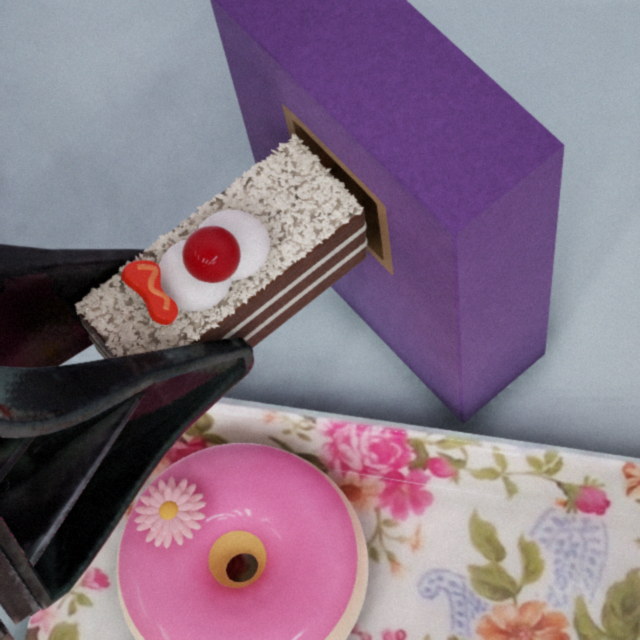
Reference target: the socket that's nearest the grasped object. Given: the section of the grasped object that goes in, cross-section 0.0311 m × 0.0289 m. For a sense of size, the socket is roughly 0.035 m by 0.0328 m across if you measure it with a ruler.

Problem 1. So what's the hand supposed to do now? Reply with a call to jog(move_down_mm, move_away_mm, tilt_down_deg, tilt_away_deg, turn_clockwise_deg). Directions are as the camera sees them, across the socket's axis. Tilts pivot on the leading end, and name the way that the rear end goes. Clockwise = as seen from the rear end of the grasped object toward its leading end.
jog(0.4, -0.3, 1, 1, -3)
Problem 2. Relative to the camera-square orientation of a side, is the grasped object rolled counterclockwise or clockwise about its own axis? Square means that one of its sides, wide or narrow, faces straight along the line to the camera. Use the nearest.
Counterclockwise
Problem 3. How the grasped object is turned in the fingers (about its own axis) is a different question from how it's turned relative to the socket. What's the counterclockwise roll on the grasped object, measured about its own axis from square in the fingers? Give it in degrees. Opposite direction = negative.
-7
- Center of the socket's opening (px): x=339, y=192
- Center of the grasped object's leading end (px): x=334, y=194
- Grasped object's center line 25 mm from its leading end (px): x=259, y=251
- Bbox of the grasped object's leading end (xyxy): [295, 129, 370, 256]
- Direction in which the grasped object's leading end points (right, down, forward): [0.77, -0.61, 0.20]
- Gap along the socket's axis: 1 mm
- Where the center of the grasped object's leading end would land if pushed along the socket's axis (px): x=338, y=190
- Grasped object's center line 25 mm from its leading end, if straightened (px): x=260, y=253
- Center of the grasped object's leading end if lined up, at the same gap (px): x=335, y=195
